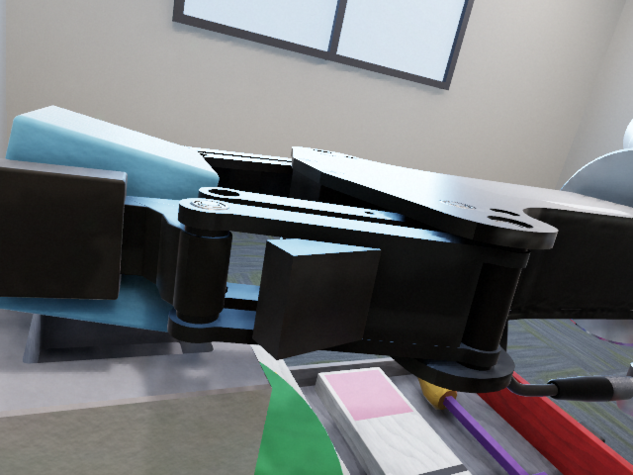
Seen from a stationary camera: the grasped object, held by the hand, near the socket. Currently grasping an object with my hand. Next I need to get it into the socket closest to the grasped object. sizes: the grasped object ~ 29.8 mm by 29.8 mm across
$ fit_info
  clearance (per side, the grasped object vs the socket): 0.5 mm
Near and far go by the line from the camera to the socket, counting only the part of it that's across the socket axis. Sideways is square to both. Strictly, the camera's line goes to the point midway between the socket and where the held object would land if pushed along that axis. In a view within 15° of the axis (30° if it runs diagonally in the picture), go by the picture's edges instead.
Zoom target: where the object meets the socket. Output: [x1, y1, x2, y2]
[0, 110, 340, 450]
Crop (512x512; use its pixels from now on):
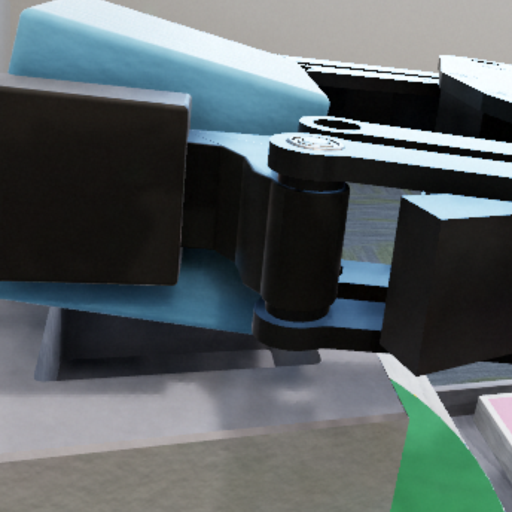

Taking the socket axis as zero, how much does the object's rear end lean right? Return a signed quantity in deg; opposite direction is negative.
9.7

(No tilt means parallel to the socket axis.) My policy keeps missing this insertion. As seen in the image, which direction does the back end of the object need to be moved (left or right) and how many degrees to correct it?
Left, 9.7 degrees

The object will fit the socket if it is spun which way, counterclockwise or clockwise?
counterclockwise

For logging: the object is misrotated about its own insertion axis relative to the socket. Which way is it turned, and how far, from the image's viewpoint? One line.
clockwise 4.3 degrees

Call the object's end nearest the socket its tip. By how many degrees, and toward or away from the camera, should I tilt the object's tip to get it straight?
3.4 degrees, away from the camera.

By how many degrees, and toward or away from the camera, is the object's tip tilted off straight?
3.4 degrees, toward the camera.

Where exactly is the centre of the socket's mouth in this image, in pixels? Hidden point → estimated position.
(184, 304)

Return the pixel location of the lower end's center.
(133, 265)

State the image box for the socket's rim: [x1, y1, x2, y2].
[32, 253, 323, 382]

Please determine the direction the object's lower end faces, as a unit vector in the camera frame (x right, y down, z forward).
[-0.33, 0.92, 0.19]

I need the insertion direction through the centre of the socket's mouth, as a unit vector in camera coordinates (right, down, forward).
[-0.20, 0.93, 0.31]

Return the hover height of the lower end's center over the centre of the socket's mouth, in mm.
5.7 mm

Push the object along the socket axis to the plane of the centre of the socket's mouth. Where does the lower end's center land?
(131, 304)

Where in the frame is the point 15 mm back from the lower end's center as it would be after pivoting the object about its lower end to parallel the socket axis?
(139, 154)
